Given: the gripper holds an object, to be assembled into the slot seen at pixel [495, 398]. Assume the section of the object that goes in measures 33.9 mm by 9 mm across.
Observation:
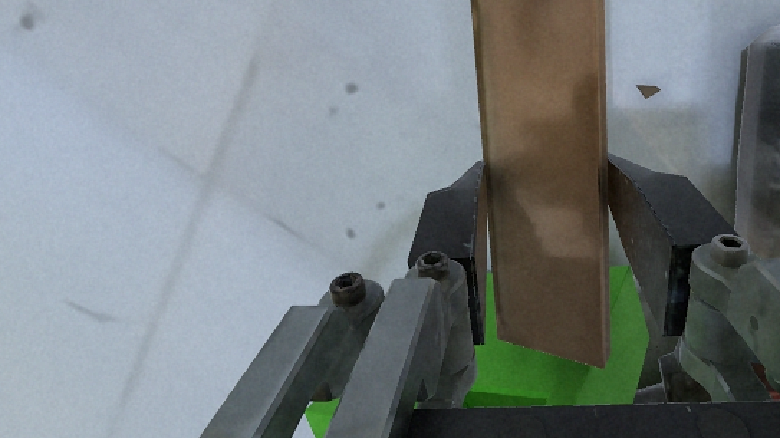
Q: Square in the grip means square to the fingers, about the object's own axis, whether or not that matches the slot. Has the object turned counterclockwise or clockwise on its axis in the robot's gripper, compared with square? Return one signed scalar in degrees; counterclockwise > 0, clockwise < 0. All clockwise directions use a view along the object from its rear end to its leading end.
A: -26
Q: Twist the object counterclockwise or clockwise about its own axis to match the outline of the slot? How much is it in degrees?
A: 0°
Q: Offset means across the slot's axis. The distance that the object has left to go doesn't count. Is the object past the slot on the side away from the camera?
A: No
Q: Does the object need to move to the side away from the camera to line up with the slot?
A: Yes
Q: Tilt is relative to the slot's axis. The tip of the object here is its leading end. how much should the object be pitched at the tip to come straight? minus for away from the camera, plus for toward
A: +3°
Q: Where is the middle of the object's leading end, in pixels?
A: (552, 347)
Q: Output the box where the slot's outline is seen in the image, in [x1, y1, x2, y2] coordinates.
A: [444, 383, 551, 417]
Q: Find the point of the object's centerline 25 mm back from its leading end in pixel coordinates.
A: (548, 272)
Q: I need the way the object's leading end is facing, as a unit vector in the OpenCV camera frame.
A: [0.08, 0.97, 0.21]
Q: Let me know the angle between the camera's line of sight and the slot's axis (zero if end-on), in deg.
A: 54
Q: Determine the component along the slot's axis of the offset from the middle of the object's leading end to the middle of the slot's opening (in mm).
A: 13
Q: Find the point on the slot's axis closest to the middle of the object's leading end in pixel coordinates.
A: (483, 364)
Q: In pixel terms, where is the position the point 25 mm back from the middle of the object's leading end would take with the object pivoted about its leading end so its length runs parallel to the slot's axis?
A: (529, 275)
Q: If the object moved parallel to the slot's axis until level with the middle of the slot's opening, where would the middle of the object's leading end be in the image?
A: (563, 382)
